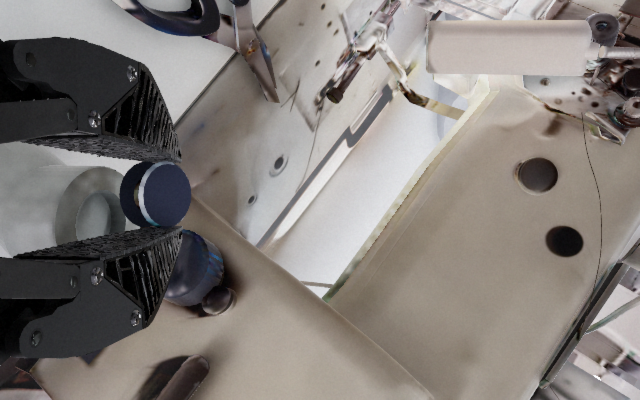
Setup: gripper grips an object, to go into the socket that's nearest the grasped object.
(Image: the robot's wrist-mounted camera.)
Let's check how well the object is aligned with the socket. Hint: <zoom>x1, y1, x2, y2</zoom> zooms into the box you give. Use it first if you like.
<zoom>0, 90, 240, 330</zoom>
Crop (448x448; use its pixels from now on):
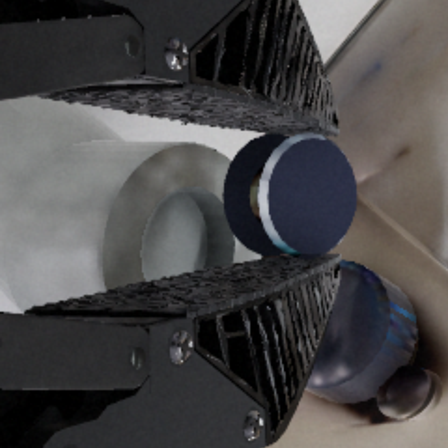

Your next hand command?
Tilt the object's rear end 11 deg to the far side, pivoting on its leading end. Move the object 12.4 mm toward the bottom of the picture and 1.6 mm to the near side. Then push it straight in.

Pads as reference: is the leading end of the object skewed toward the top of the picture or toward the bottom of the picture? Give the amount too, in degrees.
1 deg up

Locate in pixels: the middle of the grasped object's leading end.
(271, 194)

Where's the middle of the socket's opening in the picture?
(190, 249)

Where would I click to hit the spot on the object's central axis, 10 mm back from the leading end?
(303, 196)

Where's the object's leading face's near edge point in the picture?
(217, 190)

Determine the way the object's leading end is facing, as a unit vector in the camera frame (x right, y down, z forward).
[-0.85, -0.03, 0.52]

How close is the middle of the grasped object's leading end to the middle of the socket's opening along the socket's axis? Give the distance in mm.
18.8 mm

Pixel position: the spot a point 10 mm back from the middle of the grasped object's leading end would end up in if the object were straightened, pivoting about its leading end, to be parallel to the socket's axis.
(310, 196)

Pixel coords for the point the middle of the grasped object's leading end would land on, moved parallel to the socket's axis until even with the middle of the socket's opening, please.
(200, 192)

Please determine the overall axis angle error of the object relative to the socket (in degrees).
11
